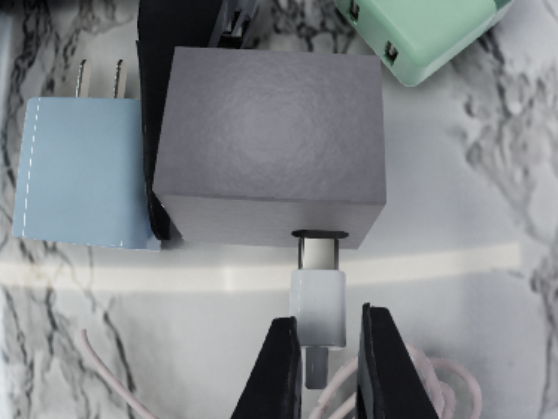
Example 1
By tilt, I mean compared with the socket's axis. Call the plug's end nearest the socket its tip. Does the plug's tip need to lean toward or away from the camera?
It needs to lean toward the camera.
